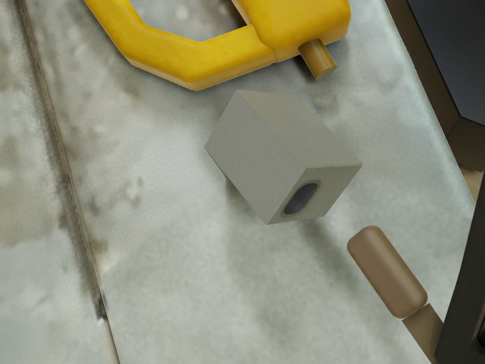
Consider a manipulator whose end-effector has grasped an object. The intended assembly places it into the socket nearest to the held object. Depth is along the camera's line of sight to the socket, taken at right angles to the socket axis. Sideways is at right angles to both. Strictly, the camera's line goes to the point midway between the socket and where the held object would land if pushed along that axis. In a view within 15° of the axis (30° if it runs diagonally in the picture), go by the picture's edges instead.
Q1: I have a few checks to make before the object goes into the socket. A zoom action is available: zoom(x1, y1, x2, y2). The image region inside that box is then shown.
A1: zoom(205, 84, 485, 364)
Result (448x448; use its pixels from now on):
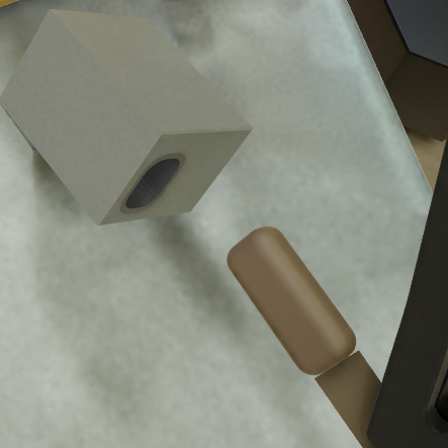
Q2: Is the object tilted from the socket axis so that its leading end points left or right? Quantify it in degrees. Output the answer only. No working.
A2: Right, 6 degrees
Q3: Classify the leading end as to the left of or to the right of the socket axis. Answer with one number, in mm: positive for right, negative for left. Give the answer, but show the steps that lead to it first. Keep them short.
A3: Leading end at (245, 237), socket at (152, 183)
Gap along the axis ≈ 23.2 mm
Pushed straight in, it lands at (182, 166)
Its miss has a component of 33.8 px right
Scale that way ≈ 4.29 px/mm
Offset = 33.8 / 4.29 = 7.9 mm
=> +7.9
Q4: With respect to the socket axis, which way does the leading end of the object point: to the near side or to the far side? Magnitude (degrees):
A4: Near side, 11 degrees
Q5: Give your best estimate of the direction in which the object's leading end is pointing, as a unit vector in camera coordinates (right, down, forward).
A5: [-0.52, -0.80, 0.30]
